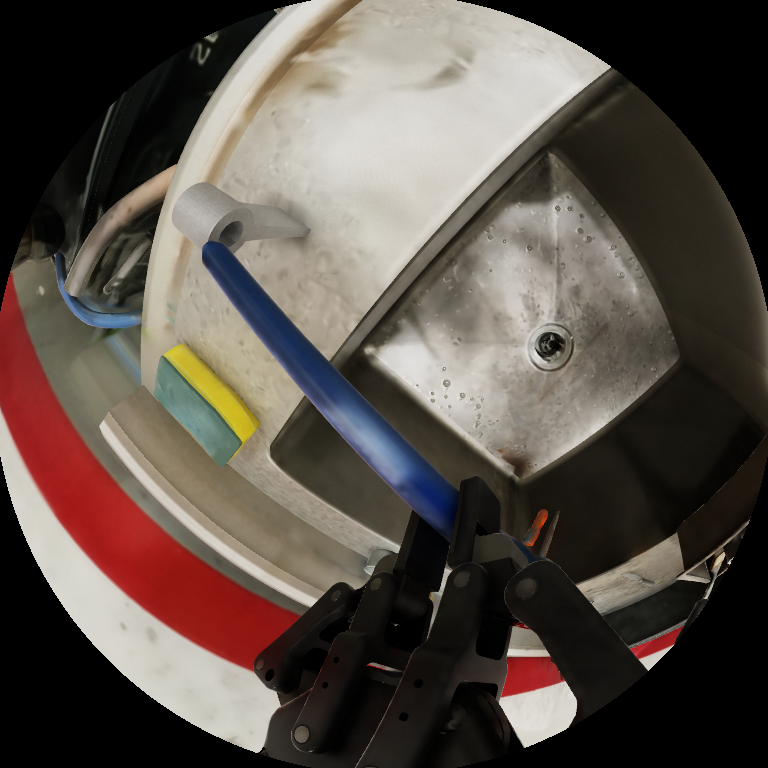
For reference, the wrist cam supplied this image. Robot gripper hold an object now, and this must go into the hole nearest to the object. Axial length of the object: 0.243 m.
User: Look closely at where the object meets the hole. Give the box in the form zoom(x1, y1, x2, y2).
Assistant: zoom(100, 170, 300, 370)
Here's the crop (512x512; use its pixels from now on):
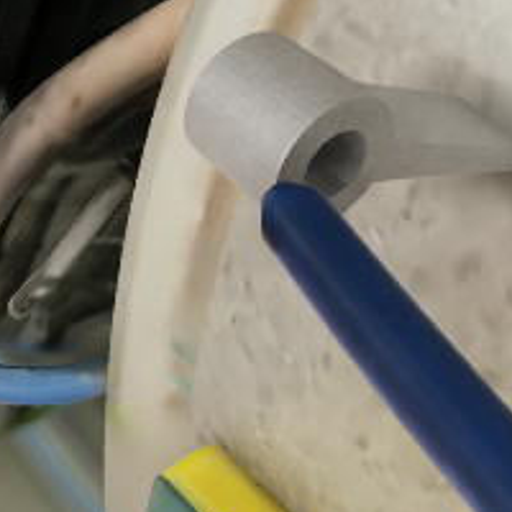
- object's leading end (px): (276, 195)
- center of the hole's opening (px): (335, 165)
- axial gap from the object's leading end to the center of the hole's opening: 2.4 mm
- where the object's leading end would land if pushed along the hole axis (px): (267, 187)
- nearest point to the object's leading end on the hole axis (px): (345, 172)
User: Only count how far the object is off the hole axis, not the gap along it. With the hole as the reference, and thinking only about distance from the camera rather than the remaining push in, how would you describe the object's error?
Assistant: Closer to the camera than the target
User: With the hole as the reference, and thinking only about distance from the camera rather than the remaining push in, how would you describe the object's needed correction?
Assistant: Further from the camera
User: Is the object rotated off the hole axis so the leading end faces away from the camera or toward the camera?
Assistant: toward
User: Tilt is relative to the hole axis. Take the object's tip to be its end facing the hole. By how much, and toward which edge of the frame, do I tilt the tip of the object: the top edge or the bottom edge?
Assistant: 9° toward the bottom edge
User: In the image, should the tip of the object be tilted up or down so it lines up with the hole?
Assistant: down
